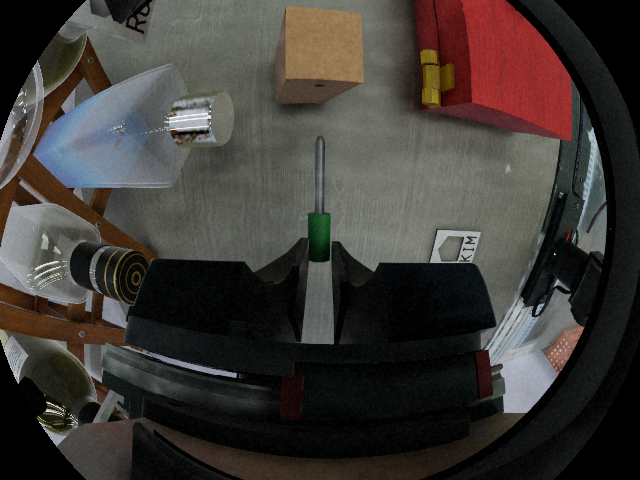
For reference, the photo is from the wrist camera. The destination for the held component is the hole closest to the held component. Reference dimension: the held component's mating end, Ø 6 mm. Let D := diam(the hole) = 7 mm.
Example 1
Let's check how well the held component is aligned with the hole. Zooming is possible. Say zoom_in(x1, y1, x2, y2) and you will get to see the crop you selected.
zoom_in(260, 40, 410, 190)
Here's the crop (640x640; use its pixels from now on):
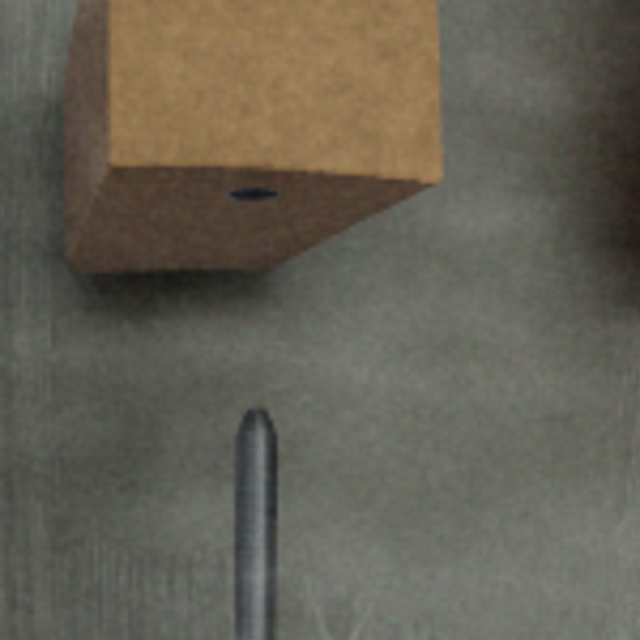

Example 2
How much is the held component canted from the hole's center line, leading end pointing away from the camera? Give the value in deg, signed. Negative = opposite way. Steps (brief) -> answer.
If it were straight, the held component would be seen about 89° from end-on
It's seen about 79° from end-on
Its tail end leans 89 - 79 = 10° nearer to the camera, so its leading end points further from the camera
So: 10

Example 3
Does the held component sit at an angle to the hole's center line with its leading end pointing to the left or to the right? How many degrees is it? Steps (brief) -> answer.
Leading end at [256, 409]
30 mm back along its center line: [254, 614]
If it were straight, that would be at [259, 610]
The difference has a component of 5.0 px to the left
At about 6.86 px/mm, that's 5.0 / 6.86 = 0.7 mm
Its tail end leans asin(0.7 / 30) = 1° that way, so its leading end points to the right
So: Right, 1°

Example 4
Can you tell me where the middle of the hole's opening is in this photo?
[254, 194]

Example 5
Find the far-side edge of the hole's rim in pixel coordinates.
[254, 199]

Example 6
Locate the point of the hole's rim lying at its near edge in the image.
[253, 189]

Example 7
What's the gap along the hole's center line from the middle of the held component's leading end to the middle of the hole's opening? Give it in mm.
32.2 mm

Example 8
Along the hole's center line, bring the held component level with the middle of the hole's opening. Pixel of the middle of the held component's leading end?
[253, 195]
